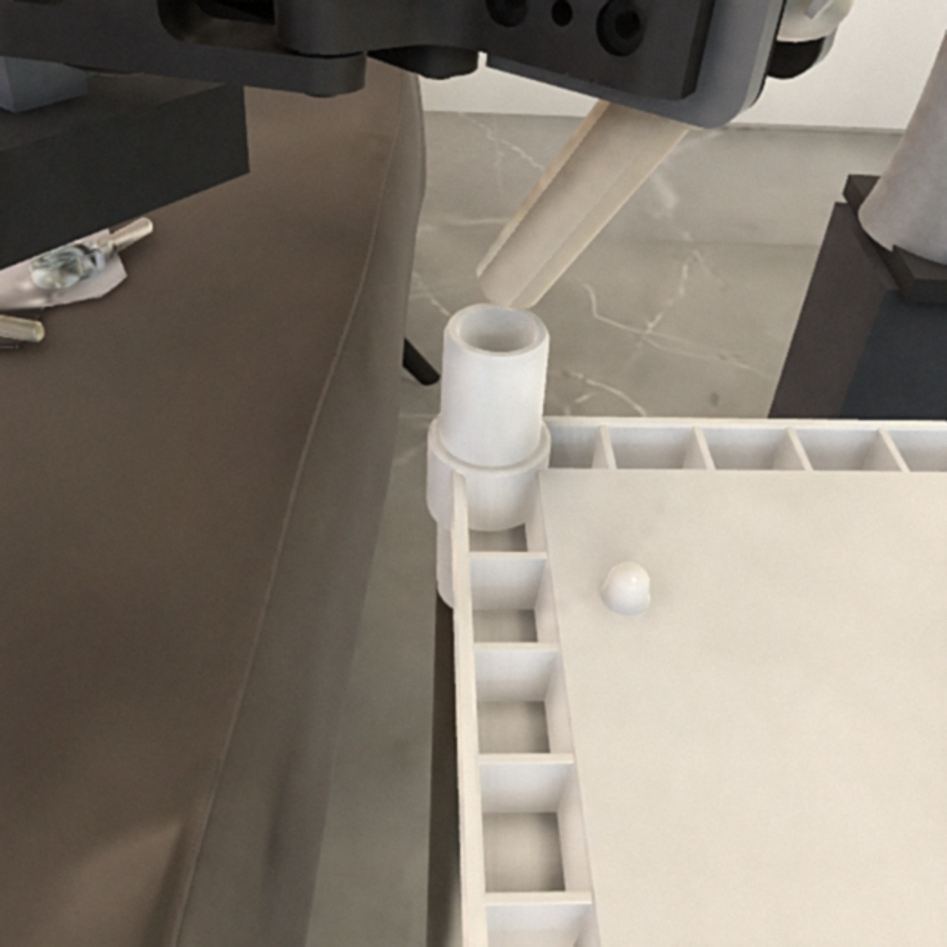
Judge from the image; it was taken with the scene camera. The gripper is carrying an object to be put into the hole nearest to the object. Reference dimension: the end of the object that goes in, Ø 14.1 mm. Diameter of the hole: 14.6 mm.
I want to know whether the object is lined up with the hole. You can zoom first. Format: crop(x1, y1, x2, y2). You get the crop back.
crop(300, 0, 710, 410)
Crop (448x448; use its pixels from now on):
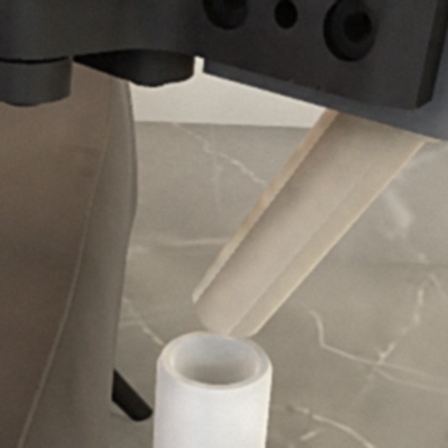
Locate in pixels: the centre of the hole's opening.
[215, 359]
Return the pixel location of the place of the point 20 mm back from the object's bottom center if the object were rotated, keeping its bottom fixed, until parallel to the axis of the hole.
[228, 200]
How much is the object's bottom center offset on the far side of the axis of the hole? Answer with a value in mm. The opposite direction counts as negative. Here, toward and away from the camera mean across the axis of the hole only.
0
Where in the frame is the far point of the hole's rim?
[216, 336]
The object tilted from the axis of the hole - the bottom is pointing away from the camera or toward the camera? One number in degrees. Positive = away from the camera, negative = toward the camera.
+16
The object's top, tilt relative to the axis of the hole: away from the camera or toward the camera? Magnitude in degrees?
toward, 16°
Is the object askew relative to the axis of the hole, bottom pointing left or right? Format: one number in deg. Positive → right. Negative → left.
-25
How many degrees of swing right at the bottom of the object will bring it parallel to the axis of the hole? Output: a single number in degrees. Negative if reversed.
+25
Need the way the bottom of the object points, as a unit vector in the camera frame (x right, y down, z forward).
[-0.45, 0.46, 0.76]
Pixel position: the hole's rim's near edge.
[213, 383]
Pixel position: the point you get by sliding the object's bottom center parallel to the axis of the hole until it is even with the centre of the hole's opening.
[216, 360]
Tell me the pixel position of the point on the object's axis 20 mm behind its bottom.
[281, 233]
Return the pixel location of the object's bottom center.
[220, 313]
